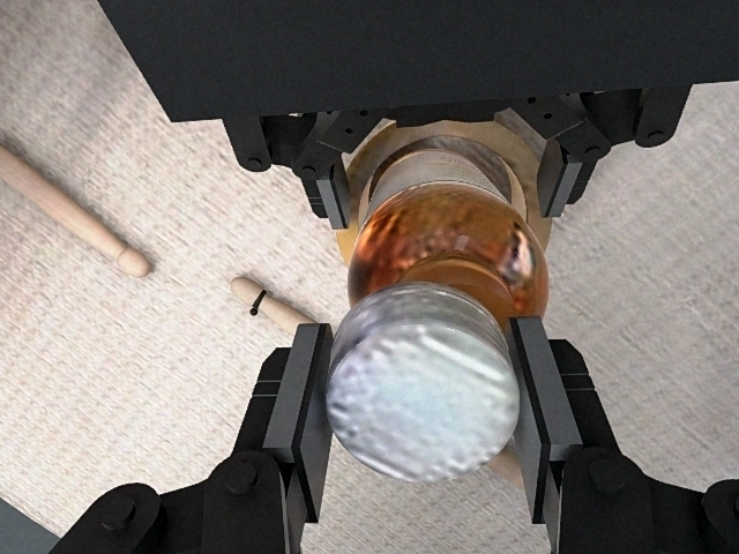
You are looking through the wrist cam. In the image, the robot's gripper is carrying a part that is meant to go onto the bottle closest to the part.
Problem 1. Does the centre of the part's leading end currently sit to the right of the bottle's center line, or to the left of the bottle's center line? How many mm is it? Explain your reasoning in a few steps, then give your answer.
Leading end at (418,360), bottle at (457,350)
Gap along the axis ≈ 5.8 mm
Pushed straight on, it lands at (419,349)
Its miss has a component of 37.9 px to the left
Scale that way ≈ 4.17 px/mm
Offset = 37.9 / 4.17 = 9.1 mm
=> 9.1 mm left
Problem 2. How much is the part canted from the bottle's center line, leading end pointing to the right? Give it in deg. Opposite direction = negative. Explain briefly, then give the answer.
Leading end at (418,360)
10 mm back along its center line: (418,385)
If it were straight, that would be at (417,382)
The difference has a component of 0.6 px to the right
At about 4.64 px/mm, that's 0.6 / 4.64 = 0.1 mm
Its tail end leans asin(0.1 / 10) = 1° that way, so its leading end points to the left
=> -1
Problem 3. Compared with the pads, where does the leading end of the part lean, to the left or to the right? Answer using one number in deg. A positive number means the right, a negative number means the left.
0
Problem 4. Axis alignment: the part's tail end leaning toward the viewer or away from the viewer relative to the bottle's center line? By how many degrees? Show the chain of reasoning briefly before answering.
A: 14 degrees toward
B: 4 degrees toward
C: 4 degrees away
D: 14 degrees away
If it were straight, the part would be seen about 28° from end-on
It's seen about 32° from end-on
Its tail end leans 32 - 28 = 4° away from the viewer, so its leading end points toward the viewer
=> C
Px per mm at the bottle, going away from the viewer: 3.7
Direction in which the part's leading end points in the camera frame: [0.08, -0.39, 0.92]
